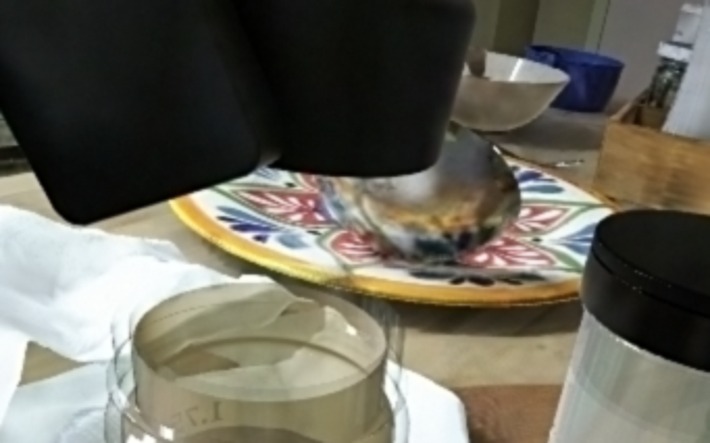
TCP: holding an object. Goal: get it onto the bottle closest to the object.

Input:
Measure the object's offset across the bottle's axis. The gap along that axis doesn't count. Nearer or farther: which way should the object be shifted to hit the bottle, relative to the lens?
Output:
Nearer
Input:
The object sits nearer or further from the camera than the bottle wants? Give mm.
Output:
Further, 1.9 mm.
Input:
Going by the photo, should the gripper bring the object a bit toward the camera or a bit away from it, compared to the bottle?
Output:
A bit toward the camera, 1.9 mm.
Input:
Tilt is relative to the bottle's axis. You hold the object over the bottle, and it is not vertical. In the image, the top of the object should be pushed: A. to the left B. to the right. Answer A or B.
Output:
A
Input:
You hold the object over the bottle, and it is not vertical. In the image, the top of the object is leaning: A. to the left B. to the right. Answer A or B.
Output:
B
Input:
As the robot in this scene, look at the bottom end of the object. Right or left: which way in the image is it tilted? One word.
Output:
left
